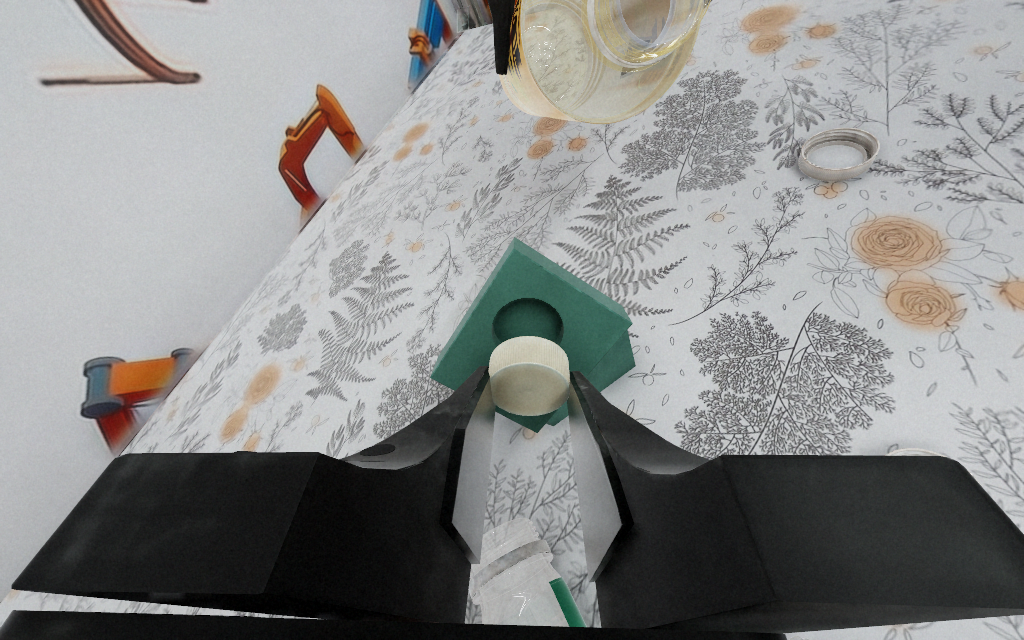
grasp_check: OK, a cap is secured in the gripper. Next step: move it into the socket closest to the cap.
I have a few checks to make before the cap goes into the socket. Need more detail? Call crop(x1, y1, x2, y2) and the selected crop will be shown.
crop(440, 220, 620, 400)
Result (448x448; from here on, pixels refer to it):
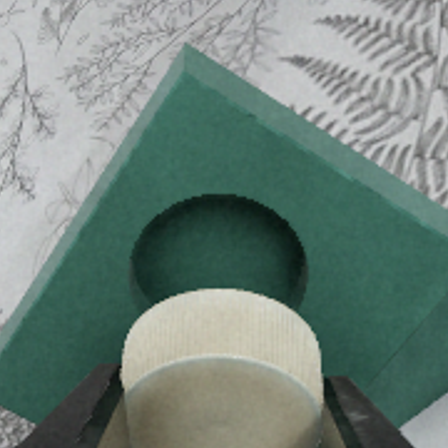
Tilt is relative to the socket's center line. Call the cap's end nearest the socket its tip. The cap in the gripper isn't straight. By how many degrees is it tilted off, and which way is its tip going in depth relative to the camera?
14.9°, tip toward the camera
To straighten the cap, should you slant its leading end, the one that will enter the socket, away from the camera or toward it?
away
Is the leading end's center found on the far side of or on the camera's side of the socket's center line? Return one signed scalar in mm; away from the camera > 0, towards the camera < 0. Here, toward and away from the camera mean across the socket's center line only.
4.2
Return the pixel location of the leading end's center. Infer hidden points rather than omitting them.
(221, 359)
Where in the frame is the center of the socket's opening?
(217, 277)
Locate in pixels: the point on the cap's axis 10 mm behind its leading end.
(220, 409)
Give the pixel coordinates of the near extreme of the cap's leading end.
(218, 288)
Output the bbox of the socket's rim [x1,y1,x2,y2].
[128, 194, 307, 354]
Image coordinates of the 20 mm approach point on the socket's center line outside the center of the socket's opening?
(219, 336)
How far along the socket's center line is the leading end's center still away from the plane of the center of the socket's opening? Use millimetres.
20.1 mm
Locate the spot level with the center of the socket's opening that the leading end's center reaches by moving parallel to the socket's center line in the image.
(219, 298)
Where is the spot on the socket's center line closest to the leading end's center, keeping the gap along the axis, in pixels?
(219, 336)
